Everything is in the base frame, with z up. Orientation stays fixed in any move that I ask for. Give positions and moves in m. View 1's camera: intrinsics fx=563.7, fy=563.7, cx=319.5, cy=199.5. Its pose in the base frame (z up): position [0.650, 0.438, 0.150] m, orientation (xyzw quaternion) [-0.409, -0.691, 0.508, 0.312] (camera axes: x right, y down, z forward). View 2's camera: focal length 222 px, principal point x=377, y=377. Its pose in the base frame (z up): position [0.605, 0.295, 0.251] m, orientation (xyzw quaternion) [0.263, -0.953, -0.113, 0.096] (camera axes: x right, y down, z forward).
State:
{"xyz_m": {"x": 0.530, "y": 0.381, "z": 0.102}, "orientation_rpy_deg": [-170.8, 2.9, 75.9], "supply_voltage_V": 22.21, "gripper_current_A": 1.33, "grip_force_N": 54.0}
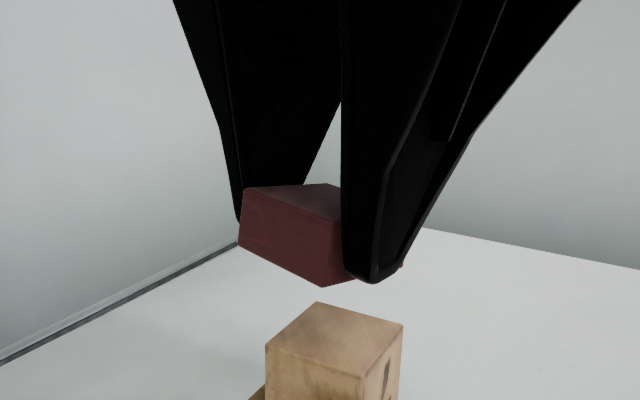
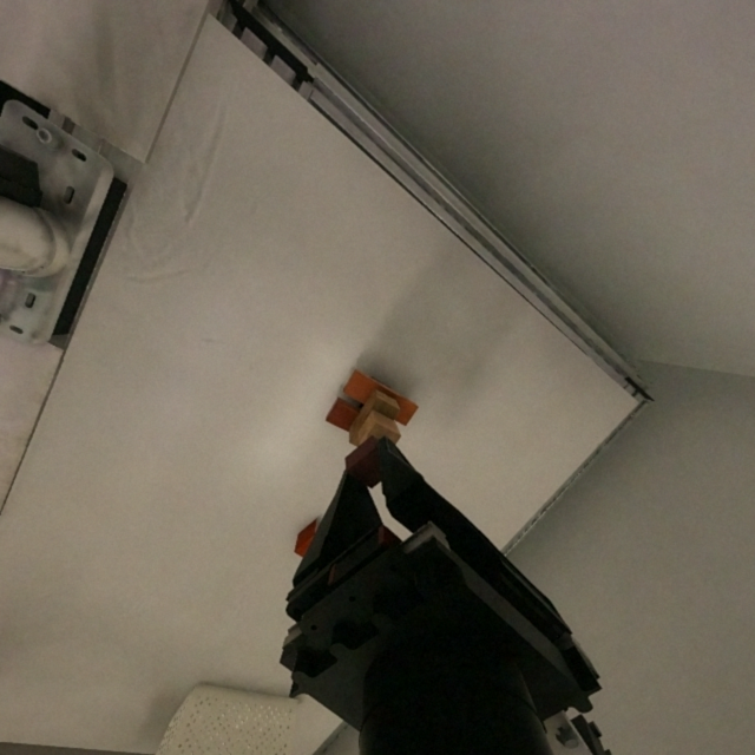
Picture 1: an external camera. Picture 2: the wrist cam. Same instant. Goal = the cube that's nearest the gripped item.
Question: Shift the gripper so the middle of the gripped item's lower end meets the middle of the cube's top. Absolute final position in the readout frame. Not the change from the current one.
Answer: {"x": 0.517, "y": 0.380, "z": 0.074}
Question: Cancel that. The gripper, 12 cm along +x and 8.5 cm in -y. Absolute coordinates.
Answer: {"x": 0.650, "y": 0.296, "z": 0.102}
